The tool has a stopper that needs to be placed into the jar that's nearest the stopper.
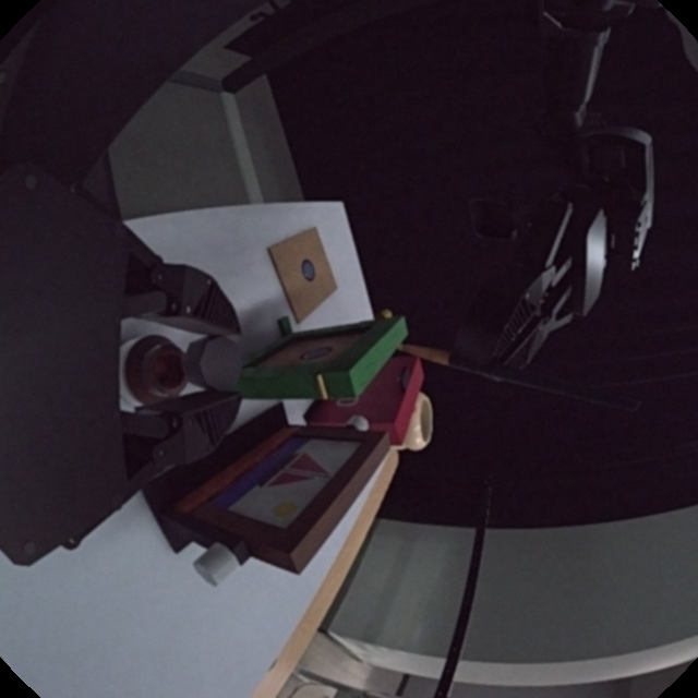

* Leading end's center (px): [194, 363]
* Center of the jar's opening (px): [170, 369]
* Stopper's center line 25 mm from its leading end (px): [218, 363]
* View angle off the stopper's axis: 34°
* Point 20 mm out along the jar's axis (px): [186, 368]
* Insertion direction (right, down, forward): [-0.88, 0.10, 0.46]
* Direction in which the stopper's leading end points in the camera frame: [-0.88, 0.03, 0.47]
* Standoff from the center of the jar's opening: 22 mm
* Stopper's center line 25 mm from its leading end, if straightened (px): [218, 360]
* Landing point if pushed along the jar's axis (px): [176, 365]
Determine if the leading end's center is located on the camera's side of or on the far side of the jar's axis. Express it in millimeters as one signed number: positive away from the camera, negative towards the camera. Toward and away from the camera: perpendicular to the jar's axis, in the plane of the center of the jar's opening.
5
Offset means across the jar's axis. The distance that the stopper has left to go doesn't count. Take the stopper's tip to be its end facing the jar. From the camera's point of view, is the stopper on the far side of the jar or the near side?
The far side
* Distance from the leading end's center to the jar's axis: 6 mm
